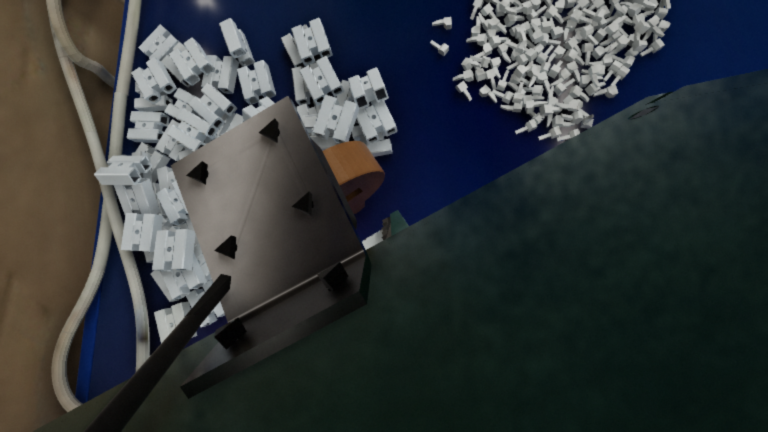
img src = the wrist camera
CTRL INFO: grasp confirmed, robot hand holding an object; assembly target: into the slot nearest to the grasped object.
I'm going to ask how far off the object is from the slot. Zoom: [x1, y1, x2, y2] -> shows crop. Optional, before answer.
[310, 160, 430, 280]
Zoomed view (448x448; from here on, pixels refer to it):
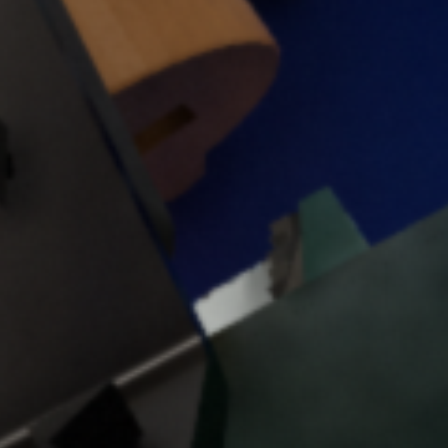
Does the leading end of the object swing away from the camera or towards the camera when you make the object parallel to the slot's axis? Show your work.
If it were straight, the object would be seen about 81° from end-on
It's seen about 74° from end-on
Its back end leans 81 - 74 = 7° towards the camera, so its leading end points away from the camera
Answer: towards
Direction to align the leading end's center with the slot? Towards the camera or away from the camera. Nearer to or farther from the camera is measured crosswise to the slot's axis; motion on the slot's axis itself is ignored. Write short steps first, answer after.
Leading end at (229, 290), slot at (121, 157)
Gap along the axis ≈ 22.6 mm
Pushed straight in, it lands at (131, 137)
Its miss has a component of 11.4 px towards the camera
Scale that way ≈ 2.22 px/mm
Offset = 11.4 / 2.22 = 5.1 mm
Answer: away
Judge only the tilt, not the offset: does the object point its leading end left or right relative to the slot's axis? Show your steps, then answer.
Leading end at (229, 290)
10 mm back along its center line: (267, 363)
If it were straight, that would be at (275, 360)
The difference has a component of 8.1 px left
At about 8.48 px/mm, that's 8.1 / 8.48 = 1.0 mm
Its back end leans asin(1.0 / 10) = 6° that way, so its leading end points right
Answer: right
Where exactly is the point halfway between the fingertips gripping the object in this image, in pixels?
(252, 346)
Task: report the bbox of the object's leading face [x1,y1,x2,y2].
[148, 242, 308, 335]
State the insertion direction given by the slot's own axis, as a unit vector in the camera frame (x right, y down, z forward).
[-0.54, -0.82, 0.19]
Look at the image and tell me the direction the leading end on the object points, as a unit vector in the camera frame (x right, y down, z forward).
[-0.45, -0.84, 0.31]
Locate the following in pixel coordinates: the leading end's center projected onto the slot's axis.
(216, 306)
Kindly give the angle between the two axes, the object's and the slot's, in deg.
9°
